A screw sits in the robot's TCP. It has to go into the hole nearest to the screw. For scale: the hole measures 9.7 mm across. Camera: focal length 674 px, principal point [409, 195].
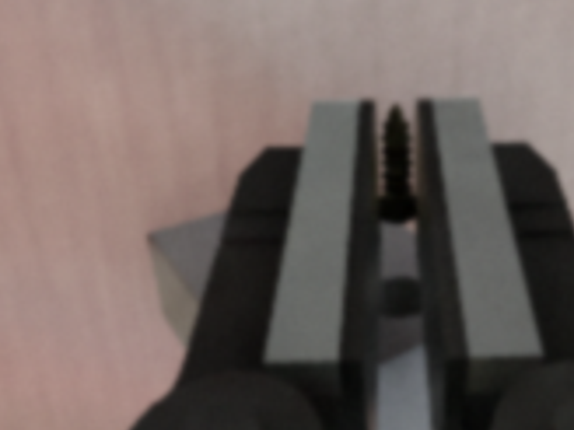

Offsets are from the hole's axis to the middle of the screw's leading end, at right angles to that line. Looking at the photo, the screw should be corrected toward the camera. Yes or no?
No

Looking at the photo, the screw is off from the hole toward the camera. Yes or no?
Yes
